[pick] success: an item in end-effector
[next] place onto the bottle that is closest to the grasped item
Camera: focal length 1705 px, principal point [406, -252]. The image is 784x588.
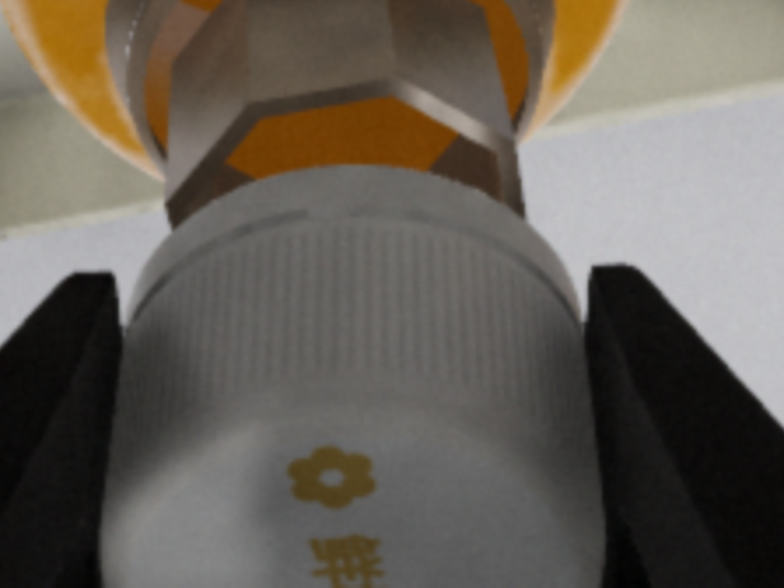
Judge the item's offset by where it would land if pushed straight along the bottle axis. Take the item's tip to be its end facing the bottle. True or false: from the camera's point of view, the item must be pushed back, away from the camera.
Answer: False
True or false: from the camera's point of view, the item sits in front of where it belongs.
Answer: False
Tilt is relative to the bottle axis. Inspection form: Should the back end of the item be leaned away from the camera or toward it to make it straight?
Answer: The back end should be leaned 2.1° toward the camera.
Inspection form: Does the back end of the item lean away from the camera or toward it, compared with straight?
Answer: The back end leans 2.1° away from the camera.
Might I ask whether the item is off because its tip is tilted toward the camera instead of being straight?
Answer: Yes
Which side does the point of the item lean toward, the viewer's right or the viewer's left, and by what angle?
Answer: The viewer's right, 4.1°
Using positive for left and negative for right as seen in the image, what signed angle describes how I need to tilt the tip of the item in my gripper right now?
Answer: 4.1°
